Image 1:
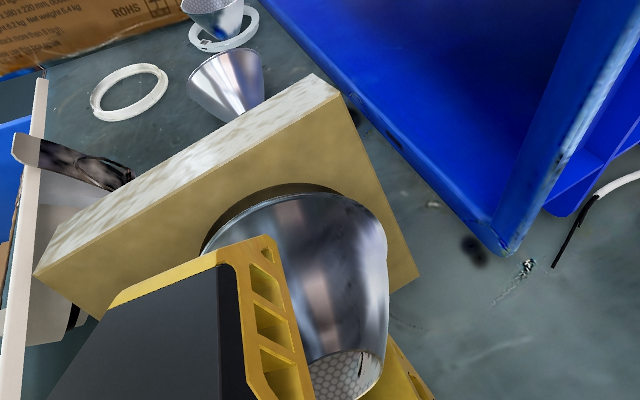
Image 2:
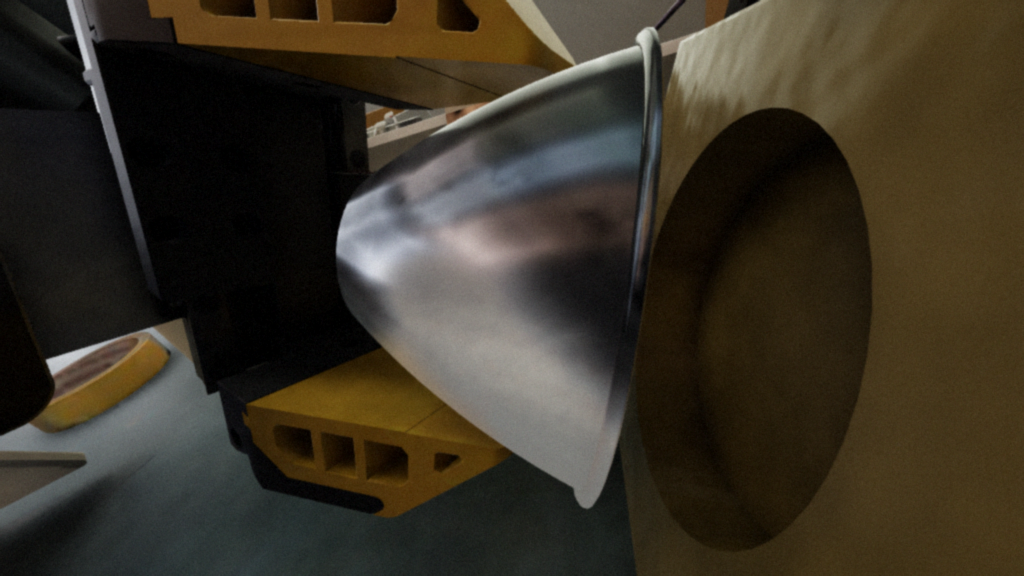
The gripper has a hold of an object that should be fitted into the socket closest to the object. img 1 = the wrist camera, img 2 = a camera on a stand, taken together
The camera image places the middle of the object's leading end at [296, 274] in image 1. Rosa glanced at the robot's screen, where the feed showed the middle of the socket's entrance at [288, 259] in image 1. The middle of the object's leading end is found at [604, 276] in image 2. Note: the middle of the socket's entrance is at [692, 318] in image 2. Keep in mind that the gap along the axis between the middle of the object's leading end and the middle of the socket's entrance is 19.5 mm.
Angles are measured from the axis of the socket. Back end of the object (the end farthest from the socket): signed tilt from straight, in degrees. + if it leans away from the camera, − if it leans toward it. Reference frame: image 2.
4°
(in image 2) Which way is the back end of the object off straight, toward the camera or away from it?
Away from the camera, by 4°.
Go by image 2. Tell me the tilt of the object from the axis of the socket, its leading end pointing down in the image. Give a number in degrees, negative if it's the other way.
-1
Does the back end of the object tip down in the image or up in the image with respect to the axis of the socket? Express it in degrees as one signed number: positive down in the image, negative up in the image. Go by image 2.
1
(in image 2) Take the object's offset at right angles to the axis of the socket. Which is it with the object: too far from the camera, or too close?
Too close to the camera, 6.2 mm.
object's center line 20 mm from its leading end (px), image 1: [310, 315]
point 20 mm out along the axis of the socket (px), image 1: [300, 290]
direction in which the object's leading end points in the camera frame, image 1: [-0.29, -0.54, 0.79]
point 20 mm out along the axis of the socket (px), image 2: [593, 304]
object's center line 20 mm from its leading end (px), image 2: [502, 265]
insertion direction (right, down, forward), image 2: [0.98, 0.15, -0.09]
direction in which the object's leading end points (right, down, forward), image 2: [0.98, 0.12, -0.16]
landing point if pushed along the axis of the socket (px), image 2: [711, 291]
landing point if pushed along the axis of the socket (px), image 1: [285, 245]
